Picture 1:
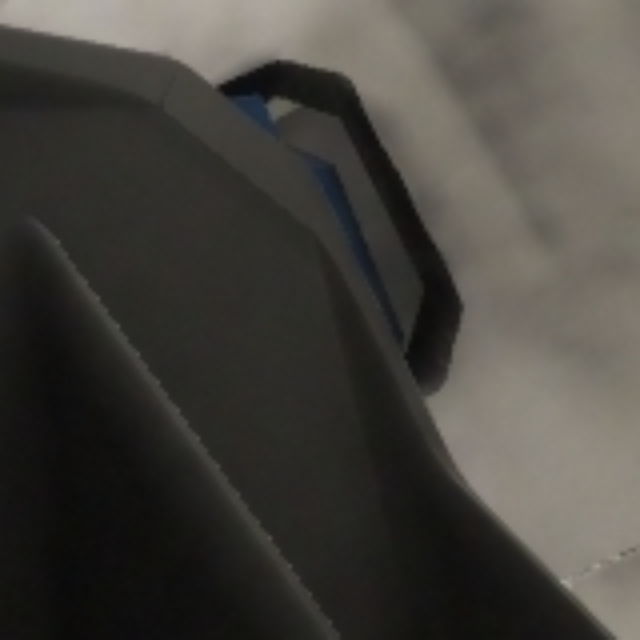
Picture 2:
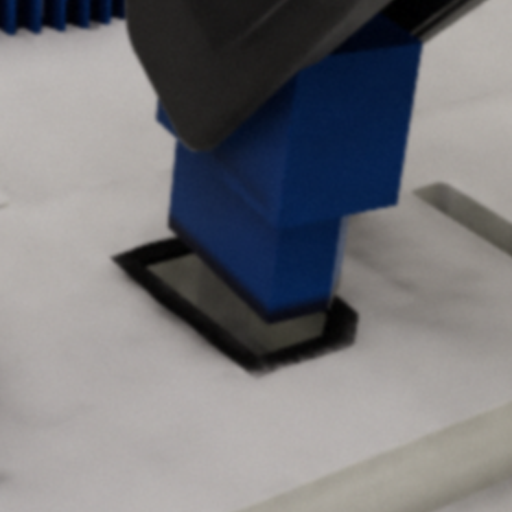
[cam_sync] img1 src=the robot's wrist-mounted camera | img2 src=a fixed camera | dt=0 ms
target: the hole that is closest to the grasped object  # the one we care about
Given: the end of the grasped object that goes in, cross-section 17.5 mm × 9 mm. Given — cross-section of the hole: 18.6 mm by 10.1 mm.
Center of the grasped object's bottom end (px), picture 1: (306, 277)
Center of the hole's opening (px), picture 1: (317, 237)
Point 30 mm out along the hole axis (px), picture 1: (86, 294)
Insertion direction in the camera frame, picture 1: [0.39, 0.01, 0.92]
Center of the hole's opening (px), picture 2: (243, 292)
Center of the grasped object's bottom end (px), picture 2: (260, 264)
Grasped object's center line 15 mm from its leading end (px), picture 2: (280, 109)
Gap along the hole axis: 4.1 mm
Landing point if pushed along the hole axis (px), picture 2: (257, 304)
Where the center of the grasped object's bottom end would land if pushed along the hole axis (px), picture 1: (331, 270)
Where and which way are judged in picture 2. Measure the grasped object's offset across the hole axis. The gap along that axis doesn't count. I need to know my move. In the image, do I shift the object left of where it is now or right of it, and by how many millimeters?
Left of it, 1.3 mm
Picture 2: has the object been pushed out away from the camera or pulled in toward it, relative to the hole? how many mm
pulled in toward the camera, 1.8 mm
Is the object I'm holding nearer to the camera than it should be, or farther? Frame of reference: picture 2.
It's nearer than it should be.
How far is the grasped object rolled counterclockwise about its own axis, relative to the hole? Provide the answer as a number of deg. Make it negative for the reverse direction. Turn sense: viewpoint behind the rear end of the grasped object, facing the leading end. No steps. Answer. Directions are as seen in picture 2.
-5
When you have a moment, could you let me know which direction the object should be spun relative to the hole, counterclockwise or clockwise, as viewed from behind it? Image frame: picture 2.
Counterclockwise
